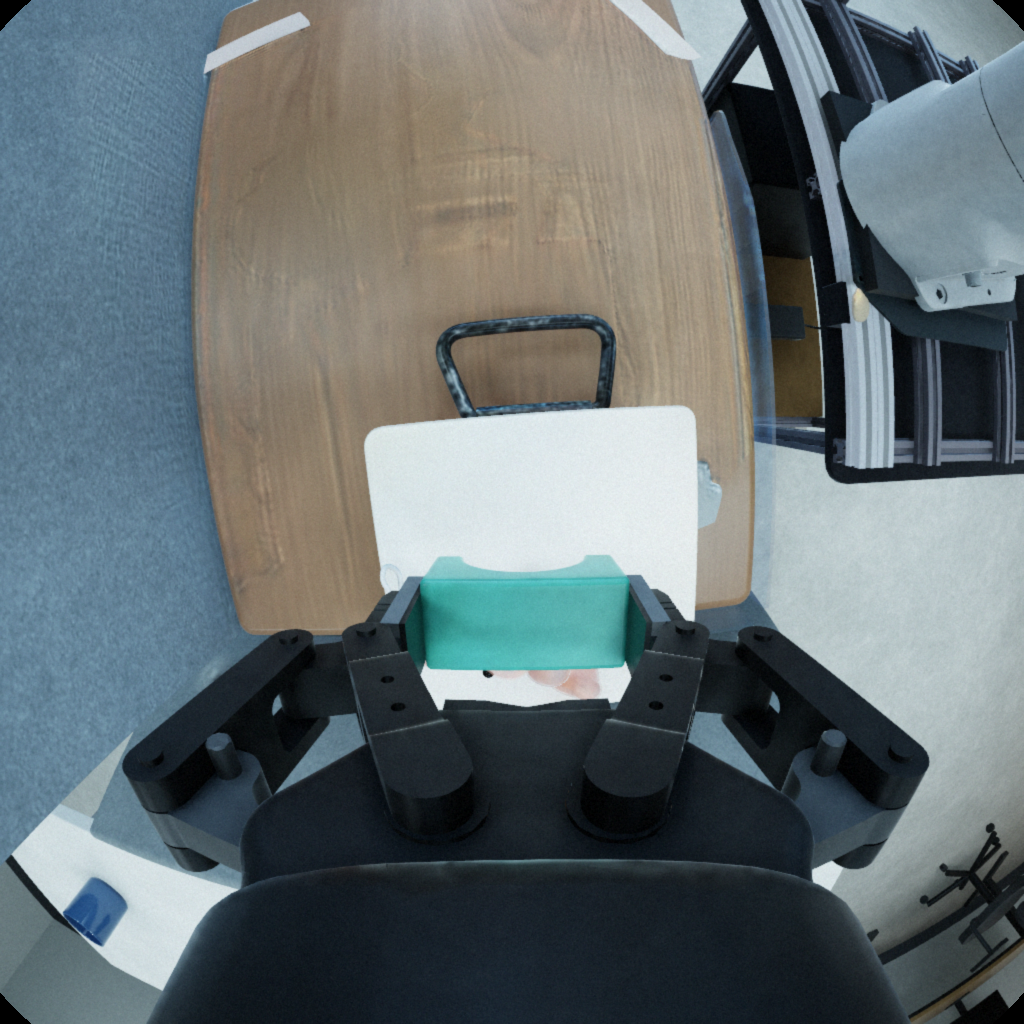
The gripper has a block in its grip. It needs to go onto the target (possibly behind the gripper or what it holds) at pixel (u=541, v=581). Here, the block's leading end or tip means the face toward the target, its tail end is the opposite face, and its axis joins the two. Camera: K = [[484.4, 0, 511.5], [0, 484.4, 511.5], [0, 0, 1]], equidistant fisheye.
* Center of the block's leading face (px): (524, 595)
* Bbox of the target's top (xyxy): [361, 404, 695, 720]
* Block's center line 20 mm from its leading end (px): (525, 616)
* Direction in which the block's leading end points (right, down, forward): [0.01, -0.15, 0.99]
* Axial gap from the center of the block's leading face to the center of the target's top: 52 mm
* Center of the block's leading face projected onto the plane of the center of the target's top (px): (523, 551)
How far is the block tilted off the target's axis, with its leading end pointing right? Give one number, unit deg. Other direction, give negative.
0
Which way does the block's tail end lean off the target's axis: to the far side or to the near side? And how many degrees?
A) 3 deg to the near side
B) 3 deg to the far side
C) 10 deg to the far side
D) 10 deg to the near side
A
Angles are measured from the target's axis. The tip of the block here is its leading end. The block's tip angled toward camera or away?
away
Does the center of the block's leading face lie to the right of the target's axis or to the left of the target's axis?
Left
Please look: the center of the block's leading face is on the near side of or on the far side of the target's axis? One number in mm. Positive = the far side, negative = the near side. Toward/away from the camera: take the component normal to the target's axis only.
-15
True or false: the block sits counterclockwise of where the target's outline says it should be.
False.
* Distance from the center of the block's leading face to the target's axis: 16 mm
